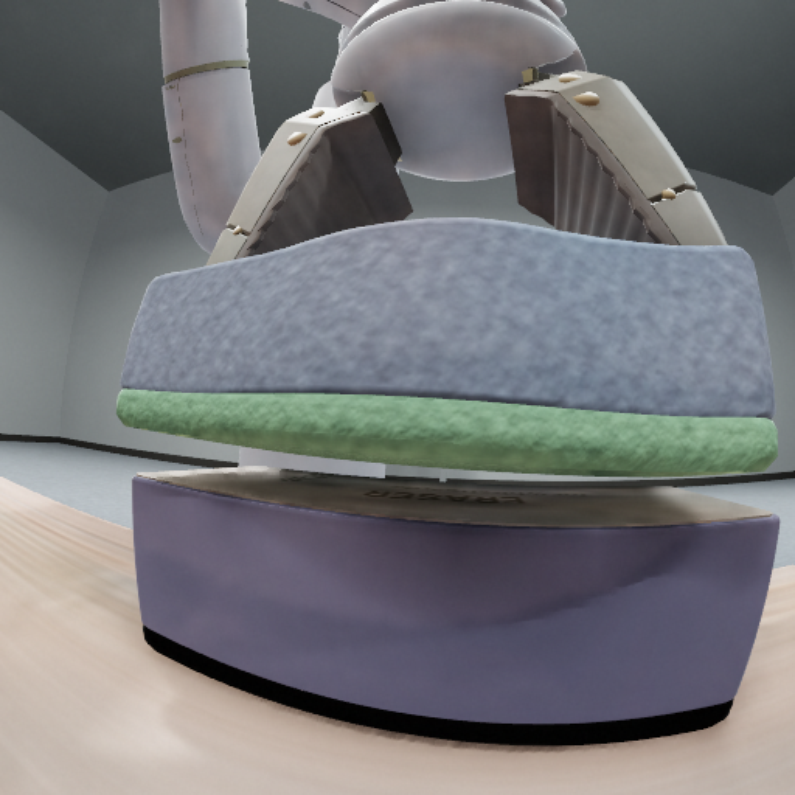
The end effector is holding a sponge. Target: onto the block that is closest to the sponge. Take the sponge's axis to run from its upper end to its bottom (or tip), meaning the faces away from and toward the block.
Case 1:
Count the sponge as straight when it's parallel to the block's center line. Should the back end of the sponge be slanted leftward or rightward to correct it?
It should be slanted leftward.
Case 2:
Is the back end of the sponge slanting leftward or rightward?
It slants rightward.
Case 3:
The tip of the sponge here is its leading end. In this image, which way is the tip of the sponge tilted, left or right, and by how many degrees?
Left, 2 degrees
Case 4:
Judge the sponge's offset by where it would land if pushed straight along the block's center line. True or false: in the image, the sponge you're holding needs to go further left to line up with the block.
False
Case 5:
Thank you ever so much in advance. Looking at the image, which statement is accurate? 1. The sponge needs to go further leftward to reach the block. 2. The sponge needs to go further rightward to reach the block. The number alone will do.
2
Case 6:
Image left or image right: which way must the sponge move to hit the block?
Image right
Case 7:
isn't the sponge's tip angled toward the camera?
yes
